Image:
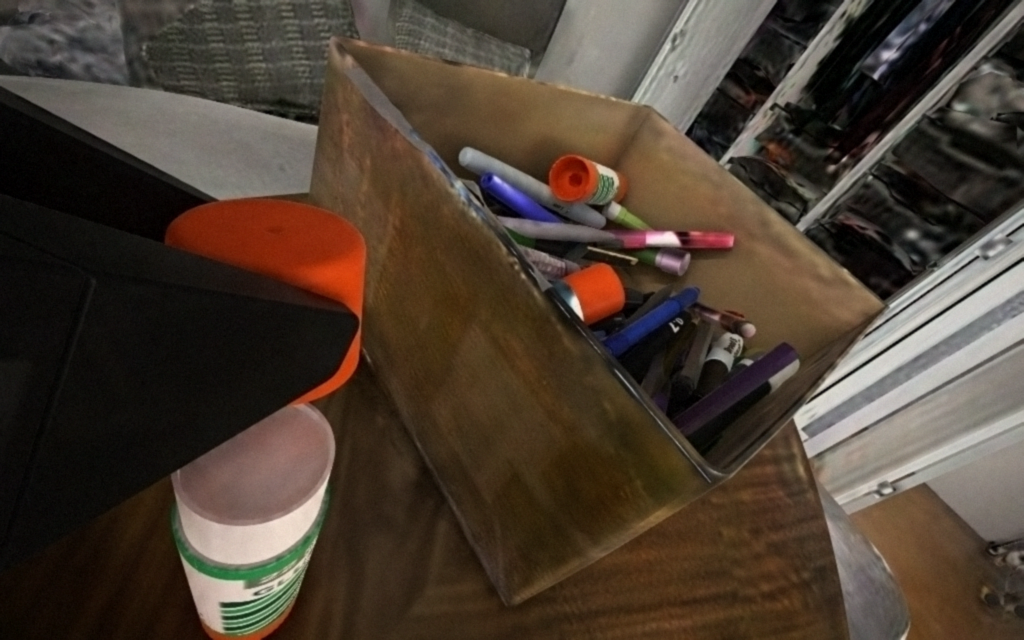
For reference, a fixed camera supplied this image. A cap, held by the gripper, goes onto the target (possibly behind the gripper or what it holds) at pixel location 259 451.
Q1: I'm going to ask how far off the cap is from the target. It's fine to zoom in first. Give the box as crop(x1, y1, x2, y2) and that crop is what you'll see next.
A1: crop(30, 50, 530, 550)
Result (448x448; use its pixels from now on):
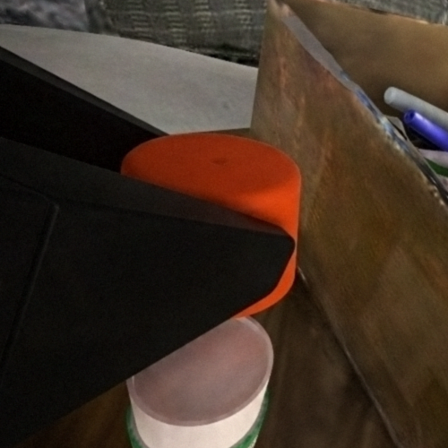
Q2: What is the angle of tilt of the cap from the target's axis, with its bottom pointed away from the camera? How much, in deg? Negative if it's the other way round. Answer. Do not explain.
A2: -15
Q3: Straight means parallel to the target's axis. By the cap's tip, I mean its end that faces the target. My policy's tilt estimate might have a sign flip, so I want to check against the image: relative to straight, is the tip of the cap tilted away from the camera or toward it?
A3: The tip is tilted toward the camera.
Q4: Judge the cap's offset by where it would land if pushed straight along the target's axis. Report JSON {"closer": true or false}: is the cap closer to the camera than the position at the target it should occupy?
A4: {"closer": false}
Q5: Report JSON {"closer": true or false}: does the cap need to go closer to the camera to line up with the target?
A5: {"closer": true}
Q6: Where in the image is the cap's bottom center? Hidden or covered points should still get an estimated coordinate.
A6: (223,273)
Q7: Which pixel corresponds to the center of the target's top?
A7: (205,359)
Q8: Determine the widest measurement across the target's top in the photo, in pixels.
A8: 152
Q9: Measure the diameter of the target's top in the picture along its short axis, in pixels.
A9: 117
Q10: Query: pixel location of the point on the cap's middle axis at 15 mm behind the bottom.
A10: (220,205)
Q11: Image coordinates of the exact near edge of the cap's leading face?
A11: (218,322)
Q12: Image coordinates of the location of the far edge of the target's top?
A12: (210,305)
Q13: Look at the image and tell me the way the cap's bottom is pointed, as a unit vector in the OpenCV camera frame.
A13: [-0.24, 0.82, 0.52]
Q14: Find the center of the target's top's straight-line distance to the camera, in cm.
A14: 8.4 cm
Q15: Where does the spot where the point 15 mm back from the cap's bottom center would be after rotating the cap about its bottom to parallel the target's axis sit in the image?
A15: (228,219)
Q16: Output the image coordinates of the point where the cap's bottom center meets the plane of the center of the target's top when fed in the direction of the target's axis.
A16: (221,294)
